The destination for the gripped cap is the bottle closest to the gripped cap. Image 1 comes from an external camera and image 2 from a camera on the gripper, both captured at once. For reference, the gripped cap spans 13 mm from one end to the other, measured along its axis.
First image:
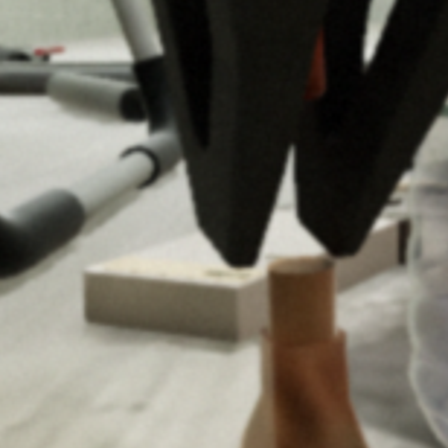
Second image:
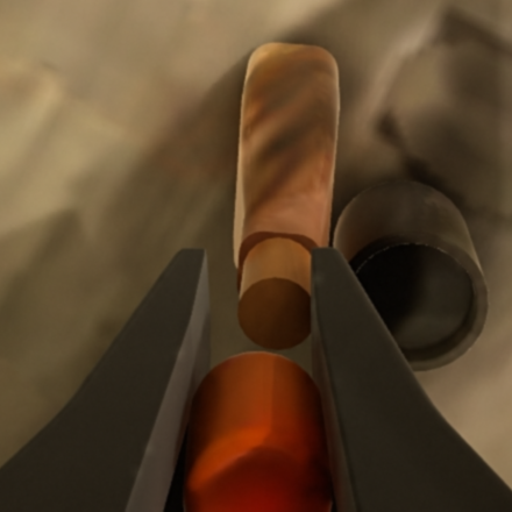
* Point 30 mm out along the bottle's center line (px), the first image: (295, 42)

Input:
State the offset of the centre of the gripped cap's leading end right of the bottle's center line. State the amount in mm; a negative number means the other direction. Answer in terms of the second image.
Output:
-1

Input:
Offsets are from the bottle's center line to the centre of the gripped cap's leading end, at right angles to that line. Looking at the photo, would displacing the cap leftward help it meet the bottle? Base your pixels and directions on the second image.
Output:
No
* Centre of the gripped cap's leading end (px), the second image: (257, 411)
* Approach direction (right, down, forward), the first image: [0.02, 1.00, 0.07]
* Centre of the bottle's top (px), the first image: (301, 264)
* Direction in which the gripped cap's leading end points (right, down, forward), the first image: [0.02, 1.00, -0.06]

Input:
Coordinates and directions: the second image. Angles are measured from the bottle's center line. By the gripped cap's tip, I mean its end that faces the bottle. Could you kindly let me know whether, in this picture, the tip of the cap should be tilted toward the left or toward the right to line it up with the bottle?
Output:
The tip should be tilted toward the right.
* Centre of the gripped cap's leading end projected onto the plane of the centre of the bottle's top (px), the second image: (268, 281)
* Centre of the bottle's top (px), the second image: (276, 314)
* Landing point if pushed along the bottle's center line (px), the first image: (283, 259)
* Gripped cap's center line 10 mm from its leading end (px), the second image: (257, 481)
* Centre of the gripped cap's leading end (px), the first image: (278, 97)

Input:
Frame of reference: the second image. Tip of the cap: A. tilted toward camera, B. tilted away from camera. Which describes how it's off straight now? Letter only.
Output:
B

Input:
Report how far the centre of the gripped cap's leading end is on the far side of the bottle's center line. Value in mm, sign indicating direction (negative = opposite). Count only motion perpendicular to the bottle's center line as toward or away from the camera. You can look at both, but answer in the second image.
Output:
-4

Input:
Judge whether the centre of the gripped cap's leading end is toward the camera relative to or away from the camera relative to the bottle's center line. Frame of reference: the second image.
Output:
Toward
